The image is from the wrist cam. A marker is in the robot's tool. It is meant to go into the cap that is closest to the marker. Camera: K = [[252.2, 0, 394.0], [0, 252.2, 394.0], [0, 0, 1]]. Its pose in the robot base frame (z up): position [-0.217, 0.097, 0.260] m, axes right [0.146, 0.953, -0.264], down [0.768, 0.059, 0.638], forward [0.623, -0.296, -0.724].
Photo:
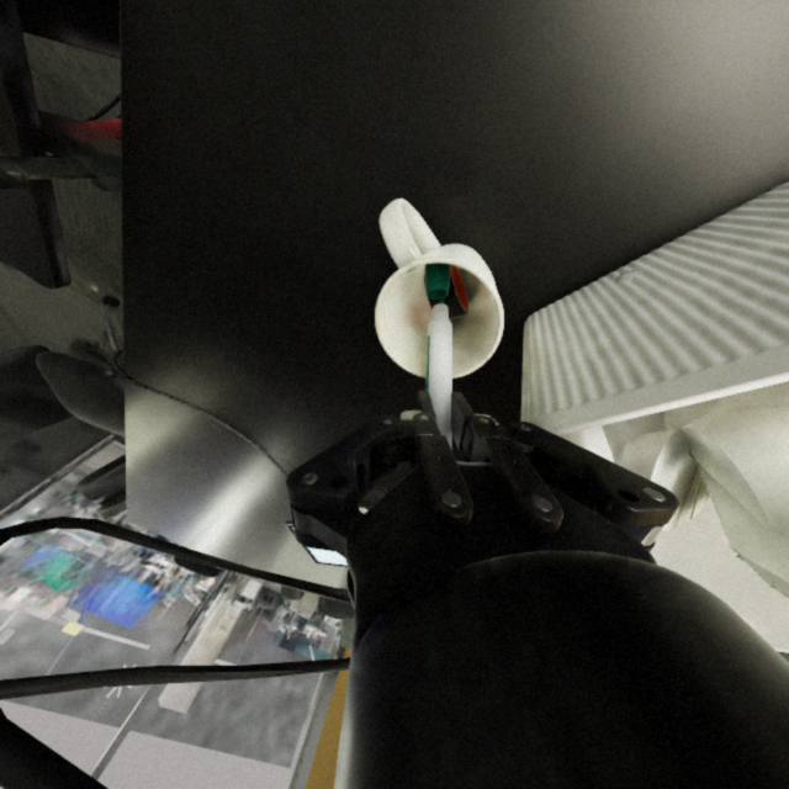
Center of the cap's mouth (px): (437,294)
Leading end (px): (440,299)
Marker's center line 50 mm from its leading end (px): (439,362)
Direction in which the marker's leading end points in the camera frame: [0.06, -0.97, 0.22]
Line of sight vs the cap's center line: 61 degrees
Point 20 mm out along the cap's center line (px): (436,319)
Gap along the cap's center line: 3.0 mm
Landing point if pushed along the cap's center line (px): (440,295)
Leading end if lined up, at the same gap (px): (437,297)
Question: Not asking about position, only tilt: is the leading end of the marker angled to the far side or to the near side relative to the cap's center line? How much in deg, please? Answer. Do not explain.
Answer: Far side, 6 degrees
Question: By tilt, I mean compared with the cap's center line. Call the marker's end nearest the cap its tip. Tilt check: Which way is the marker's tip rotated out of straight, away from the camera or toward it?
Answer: The tip is rotated 6° away from the camera.
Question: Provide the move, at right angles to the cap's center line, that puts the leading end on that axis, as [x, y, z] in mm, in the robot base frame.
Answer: [-1.5, -2.2, 1.5]
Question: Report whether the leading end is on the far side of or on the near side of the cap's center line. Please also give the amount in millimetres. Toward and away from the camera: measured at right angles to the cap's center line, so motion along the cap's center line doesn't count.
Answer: Far side, 1.8 mm
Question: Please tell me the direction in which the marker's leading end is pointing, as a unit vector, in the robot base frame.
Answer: [-0.60, -0.07, -0.80]
